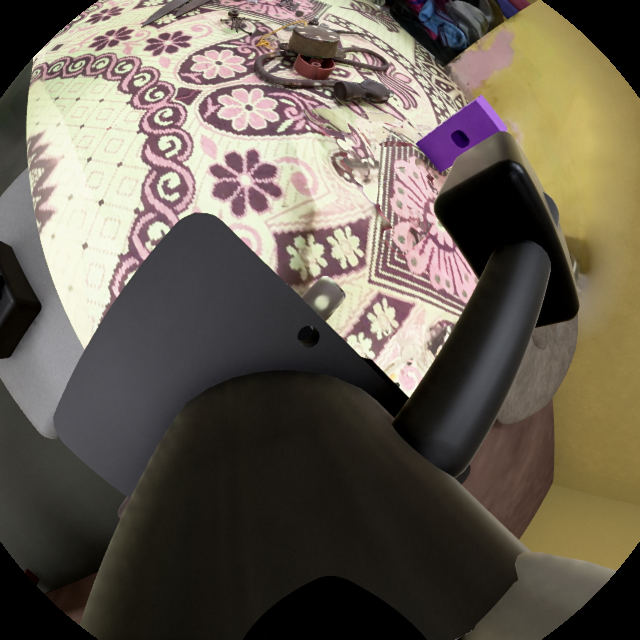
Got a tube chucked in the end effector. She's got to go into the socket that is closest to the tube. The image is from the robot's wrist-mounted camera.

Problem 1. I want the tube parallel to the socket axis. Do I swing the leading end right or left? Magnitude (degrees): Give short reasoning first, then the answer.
Leading end at (334, 285)
10 mm back along its center line: (323, 298)
If it were straight, that would be at (324, 298)
The difference has a component of 1.7 px left
At about 1.7 px/mm, that's 1.7 / 1.7 = 1.0 mm
Its rear end leans asin(1.0 / 10) = 6° that way, so its leading end points right
=> left, 6 deg
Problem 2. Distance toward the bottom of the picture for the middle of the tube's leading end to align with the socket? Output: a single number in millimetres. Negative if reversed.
-12.3
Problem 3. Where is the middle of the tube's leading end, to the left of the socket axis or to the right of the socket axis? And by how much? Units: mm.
left, 8.1 mm
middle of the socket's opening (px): (460, 139)
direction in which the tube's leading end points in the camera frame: [0.66, -0.73, 0.16]
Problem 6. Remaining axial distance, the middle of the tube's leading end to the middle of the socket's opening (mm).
Unclear from this far: roughly 208 to 241 mm. A closer look would settle it.
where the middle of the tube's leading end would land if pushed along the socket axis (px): (450, 144)
